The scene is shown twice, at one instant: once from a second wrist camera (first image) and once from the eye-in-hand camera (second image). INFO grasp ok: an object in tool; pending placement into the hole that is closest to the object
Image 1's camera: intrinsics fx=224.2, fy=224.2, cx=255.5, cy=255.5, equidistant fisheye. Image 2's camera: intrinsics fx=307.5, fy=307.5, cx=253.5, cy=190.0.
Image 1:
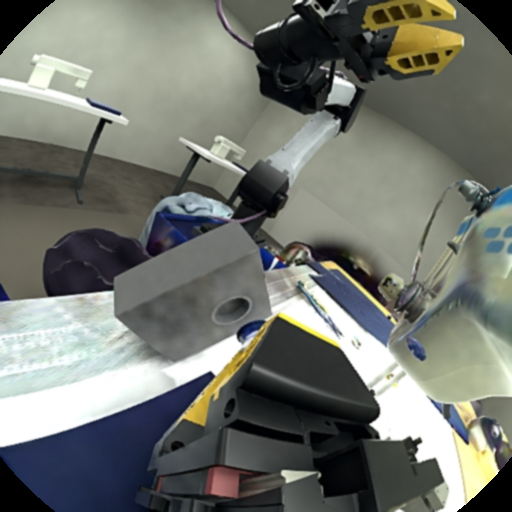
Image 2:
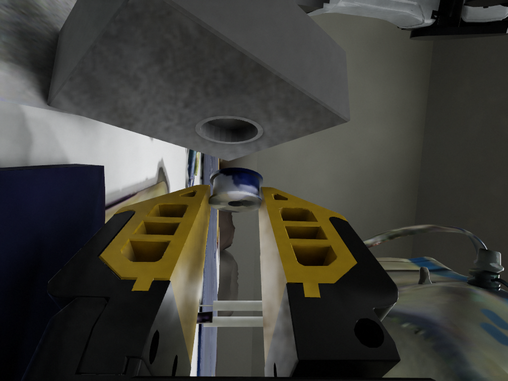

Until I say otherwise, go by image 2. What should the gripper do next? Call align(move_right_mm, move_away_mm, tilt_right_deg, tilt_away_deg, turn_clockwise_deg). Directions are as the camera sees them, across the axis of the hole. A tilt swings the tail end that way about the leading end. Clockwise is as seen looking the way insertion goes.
align(-3.5, -4.7, 1, 10, 0)

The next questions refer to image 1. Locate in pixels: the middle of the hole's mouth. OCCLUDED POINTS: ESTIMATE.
(232, 311)

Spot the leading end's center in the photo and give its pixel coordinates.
(254, 331)

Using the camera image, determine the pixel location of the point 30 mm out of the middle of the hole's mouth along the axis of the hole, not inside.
(253, 350)

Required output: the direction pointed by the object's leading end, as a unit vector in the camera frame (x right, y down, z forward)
[-0.31, -0.56, 0.77]

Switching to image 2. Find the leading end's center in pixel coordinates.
(236, 179)

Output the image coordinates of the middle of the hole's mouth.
(229, 131)

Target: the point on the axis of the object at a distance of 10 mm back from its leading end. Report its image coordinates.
(235, 202)

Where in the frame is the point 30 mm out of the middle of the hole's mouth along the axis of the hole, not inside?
(227, 202)

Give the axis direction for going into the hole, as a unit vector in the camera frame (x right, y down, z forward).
[0.01, -0.97, 0.22]

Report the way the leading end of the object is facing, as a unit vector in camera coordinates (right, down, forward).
[0.01, -0.92, 0.39]

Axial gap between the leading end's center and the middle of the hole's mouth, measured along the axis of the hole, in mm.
19.3 mm

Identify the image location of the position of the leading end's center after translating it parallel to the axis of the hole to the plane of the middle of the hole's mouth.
(237, 136)

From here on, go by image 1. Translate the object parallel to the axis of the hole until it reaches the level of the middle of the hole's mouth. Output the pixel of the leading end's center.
(240, 308)

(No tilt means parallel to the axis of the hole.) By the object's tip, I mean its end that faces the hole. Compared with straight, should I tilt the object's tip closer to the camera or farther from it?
Closer to the camera.

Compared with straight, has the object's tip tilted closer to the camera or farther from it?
Farther from the camera.

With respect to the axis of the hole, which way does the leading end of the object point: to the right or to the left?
right

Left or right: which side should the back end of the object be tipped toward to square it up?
Right
